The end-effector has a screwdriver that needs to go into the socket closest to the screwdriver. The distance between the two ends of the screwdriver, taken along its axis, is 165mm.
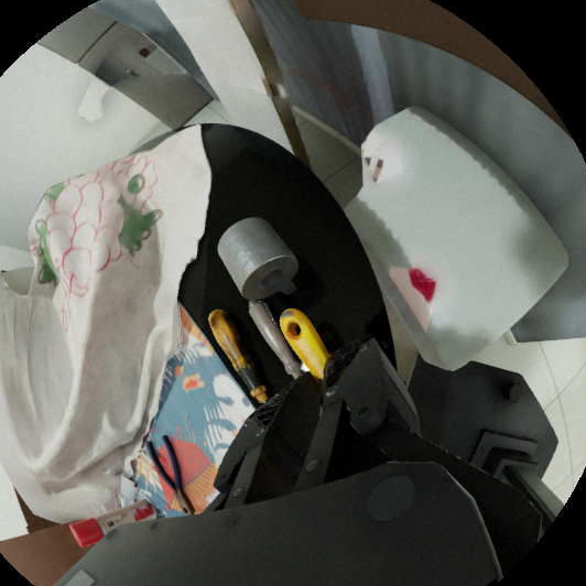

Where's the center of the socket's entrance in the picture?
(271, 279)

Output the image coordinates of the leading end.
(285, 310)

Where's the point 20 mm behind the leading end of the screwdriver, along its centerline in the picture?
(301, 334)

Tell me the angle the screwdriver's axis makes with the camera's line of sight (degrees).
68 degrees

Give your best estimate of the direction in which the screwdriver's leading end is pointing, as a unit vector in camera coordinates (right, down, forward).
[-0.47, -0.78, 0.41]

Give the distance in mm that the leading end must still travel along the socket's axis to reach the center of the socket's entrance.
25.5 mm

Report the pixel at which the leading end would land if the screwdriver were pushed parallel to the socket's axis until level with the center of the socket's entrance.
(267, 282)

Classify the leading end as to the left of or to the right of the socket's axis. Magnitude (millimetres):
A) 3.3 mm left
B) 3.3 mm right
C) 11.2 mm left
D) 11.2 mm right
A
